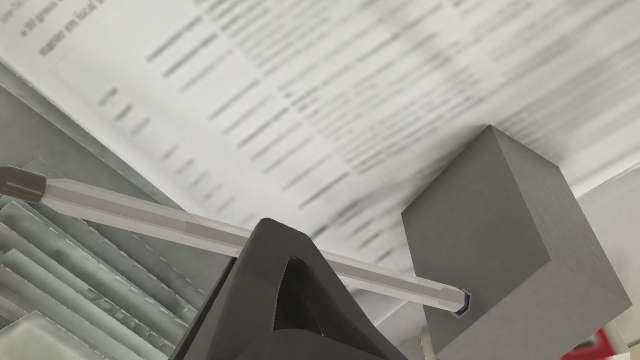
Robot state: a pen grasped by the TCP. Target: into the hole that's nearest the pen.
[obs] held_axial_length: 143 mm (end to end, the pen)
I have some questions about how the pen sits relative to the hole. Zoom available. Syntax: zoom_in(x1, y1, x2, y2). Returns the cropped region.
zoom_in(330, 180, 510, 360)
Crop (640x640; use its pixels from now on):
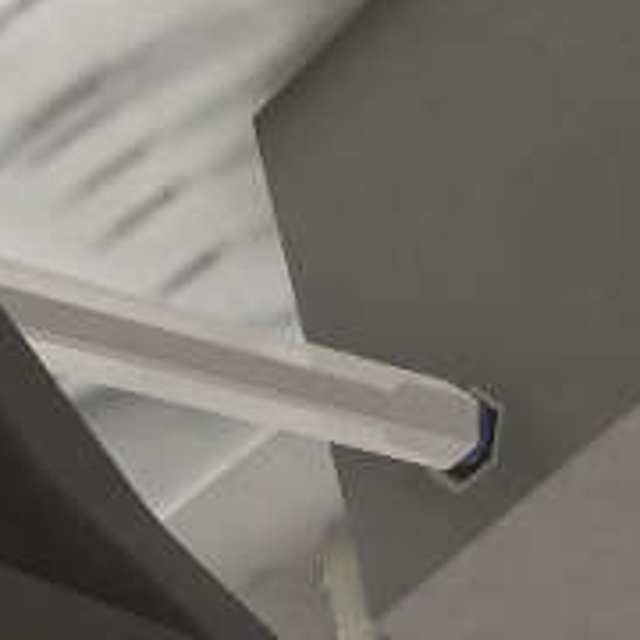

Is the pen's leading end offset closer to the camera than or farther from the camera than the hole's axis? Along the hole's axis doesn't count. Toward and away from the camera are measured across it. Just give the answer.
Closer

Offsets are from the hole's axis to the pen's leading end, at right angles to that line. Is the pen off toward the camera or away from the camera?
toward the camera

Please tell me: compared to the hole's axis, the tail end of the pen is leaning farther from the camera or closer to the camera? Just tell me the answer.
Closer

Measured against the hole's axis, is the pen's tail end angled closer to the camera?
Yes

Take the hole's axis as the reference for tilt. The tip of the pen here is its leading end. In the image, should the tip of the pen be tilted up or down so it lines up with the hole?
down

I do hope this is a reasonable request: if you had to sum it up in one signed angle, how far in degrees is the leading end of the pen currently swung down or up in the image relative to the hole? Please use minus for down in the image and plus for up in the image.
+7.1°
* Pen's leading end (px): (465, 430)
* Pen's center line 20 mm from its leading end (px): (306, 388)
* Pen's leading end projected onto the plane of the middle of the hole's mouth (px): (517, 455)
